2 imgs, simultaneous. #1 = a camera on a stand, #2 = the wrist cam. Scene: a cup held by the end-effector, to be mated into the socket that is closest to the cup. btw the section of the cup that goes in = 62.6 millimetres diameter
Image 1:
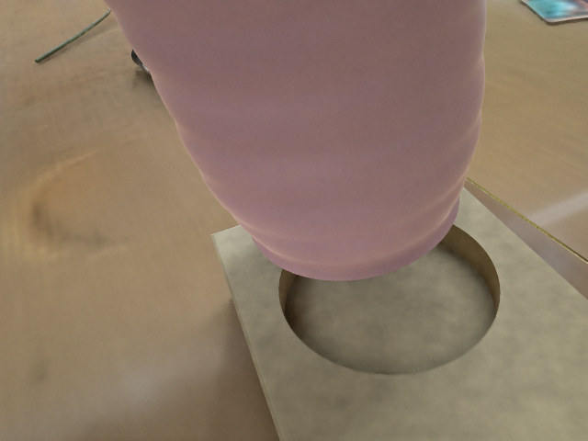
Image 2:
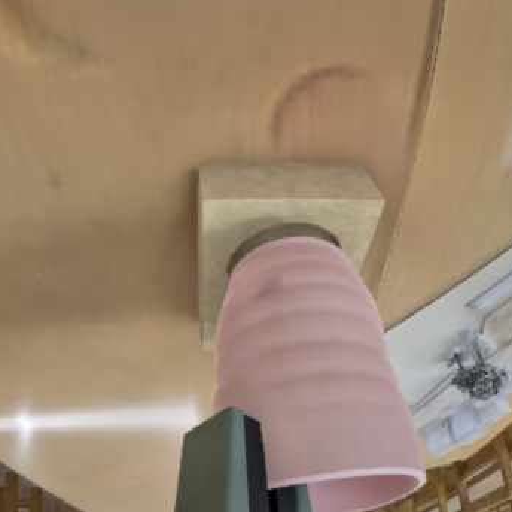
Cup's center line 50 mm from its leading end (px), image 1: (320, 35)
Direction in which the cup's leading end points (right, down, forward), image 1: [0.21, 0.71, 0.67]
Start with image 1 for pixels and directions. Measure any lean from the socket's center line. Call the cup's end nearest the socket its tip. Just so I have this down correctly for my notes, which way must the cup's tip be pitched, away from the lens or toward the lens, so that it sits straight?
Toward
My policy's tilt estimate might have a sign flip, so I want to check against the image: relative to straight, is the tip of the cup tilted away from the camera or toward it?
The tip is tilted away from the camera.
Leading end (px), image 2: (291, 282)
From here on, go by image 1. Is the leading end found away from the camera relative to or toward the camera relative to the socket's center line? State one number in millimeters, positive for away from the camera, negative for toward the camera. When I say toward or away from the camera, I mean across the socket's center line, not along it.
10.5
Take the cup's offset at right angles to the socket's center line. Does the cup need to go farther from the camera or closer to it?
Closer to the camera, by 10.5 mm.
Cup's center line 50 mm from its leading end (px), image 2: (308, 375)
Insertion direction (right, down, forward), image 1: [0.14, 0.75, 0.65]
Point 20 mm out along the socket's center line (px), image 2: (294, 298)
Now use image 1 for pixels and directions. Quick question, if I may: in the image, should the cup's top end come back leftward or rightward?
It should come back 3.6° rightward.
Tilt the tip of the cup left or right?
Left
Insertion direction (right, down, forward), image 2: [-0.13, -0.79, 0.61]
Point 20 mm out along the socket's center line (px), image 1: (383, 228)
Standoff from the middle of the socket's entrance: 21.1 mm
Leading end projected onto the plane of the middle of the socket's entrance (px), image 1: (354, 254)
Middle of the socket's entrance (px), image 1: (384, 278)
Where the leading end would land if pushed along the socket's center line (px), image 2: (282, 251)
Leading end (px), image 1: (350, 203)
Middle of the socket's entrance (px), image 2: (285, 269)
